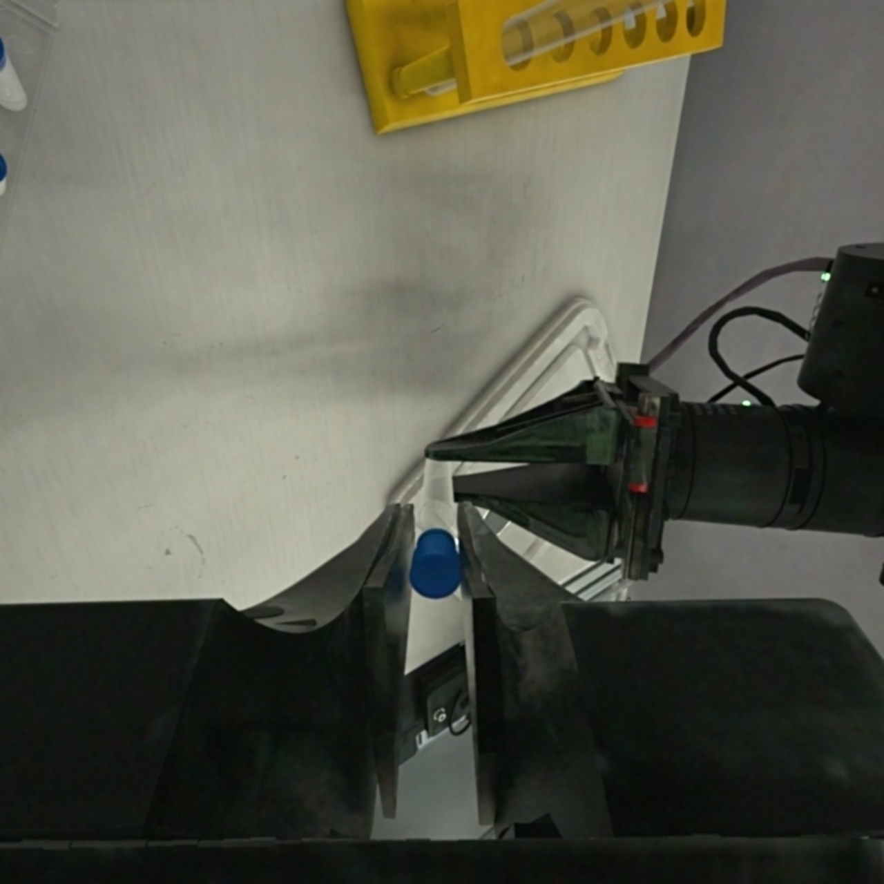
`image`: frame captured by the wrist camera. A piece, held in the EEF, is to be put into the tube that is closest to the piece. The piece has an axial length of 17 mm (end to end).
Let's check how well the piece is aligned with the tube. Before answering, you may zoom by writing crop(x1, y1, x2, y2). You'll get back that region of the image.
crop(350, 470, 530, 650)
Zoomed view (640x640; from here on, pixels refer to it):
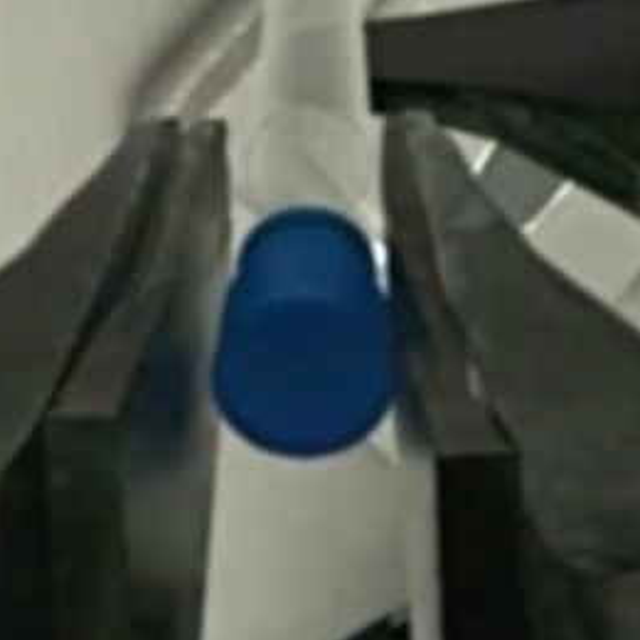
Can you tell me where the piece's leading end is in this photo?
(307, 260)
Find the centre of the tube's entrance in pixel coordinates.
(309, 165)
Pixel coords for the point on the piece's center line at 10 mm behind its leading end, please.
(304, 328)
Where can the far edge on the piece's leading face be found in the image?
(306, 322)
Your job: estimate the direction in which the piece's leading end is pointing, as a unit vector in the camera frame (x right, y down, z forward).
[0.01, -0.30, 0.95]
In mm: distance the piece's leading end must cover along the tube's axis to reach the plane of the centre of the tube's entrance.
29.3 mm
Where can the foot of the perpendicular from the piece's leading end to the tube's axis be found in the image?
(306, 313)
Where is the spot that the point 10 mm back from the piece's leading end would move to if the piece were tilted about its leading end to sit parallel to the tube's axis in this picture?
(305, 322)
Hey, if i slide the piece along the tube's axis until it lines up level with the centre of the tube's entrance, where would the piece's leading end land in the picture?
(310, 120)
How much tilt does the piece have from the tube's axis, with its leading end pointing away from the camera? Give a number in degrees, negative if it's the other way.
-3
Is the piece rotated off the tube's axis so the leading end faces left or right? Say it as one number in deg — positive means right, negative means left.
0
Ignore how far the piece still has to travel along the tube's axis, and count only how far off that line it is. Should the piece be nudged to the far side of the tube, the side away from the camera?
Yes
